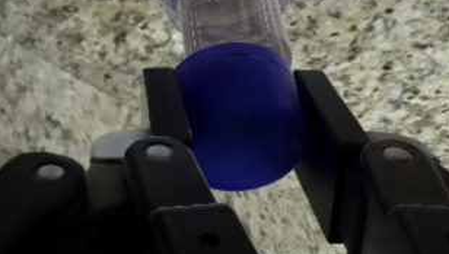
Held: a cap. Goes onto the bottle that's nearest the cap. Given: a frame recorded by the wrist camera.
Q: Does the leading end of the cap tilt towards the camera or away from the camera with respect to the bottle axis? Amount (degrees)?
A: Away, 7°
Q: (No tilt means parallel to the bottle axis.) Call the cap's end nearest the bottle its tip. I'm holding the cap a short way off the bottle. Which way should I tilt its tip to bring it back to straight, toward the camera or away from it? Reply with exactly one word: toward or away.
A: toward
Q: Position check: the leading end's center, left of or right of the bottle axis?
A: Left
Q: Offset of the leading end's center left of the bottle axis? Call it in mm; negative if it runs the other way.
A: 3.3
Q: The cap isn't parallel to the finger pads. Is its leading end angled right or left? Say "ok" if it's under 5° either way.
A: ok
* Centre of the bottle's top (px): (239, 64)
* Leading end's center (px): (229, 88)
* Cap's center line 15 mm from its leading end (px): (238, 139)
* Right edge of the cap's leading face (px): (293, 77)
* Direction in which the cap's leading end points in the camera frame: [-0.03, -0.63, 0.77]
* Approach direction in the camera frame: [-0.06, -0.72, 0.69]
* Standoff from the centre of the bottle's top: 6.0 mm
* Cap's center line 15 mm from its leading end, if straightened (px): (239, 143)
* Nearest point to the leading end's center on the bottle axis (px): (243, 85)
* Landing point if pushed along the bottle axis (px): (225, 68)
